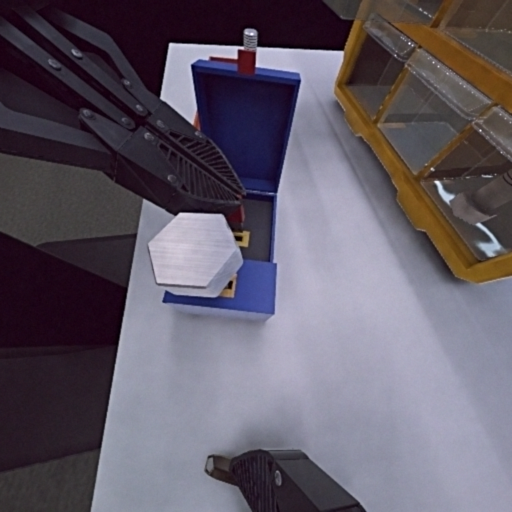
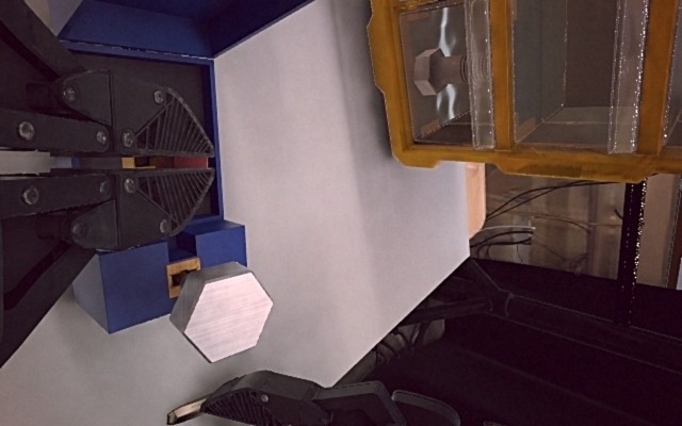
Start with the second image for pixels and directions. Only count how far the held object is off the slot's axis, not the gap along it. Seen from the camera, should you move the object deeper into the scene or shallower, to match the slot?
Shallower

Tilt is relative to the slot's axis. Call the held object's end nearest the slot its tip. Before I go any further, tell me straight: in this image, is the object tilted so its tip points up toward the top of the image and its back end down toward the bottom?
No

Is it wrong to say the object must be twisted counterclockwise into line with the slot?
No

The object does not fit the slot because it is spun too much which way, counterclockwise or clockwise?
clockwise

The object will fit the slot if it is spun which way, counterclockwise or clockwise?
counterclockwise

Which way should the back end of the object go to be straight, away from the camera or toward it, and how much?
Away from the camera, 7 degrees.

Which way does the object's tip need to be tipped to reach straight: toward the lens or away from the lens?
Toward the lens, by 7°.
